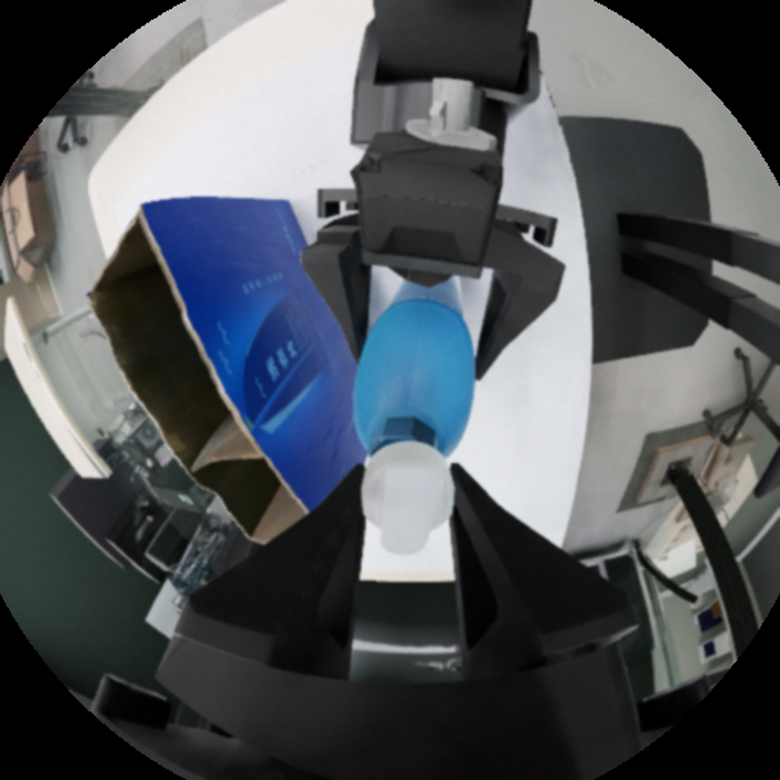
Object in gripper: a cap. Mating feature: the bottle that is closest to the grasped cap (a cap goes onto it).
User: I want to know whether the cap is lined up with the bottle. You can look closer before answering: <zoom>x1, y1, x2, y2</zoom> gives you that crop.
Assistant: <zoom>320, 410, 480, 570</zoom>
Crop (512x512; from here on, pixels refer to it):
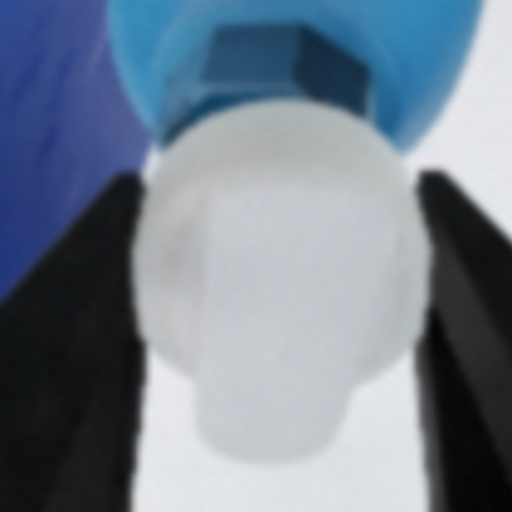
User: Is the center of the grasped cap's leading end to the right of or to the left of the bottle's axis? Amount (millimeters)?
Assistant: right, 3 mm
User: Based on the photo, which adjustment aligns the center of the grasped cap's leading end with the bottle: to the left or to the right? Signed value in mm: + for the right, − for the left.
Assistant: -3
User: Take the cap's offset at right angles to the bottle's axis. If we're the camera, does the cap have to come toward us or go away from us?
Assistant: toward us
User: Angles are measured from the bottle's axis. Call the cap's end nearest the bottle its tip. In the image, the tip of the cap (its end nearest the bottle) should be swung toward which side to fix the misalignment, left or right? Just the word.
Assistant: right
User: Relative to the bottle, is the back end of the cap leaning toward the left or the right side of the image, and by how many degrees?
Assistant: Toward the right side, 5 degrees
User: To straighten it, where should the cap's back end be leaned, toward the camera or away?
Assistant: It should be leaned away from the camera.
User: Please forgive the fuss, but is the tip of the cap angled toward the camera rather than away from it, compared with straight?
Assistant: No
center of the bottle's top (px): (263, 164)
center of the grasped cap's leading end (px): (280, 219)
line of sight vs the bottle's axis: 46°
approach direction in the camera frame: [0.16, -0.53, 0.83]
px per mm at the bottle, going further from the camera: 5.9
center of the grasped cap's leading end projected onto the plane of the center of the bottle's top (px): (285, 189)
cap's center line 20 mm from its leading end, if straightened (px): (255, 364)
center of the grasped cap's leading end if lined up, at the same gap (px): (257, 194)
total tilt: 16°
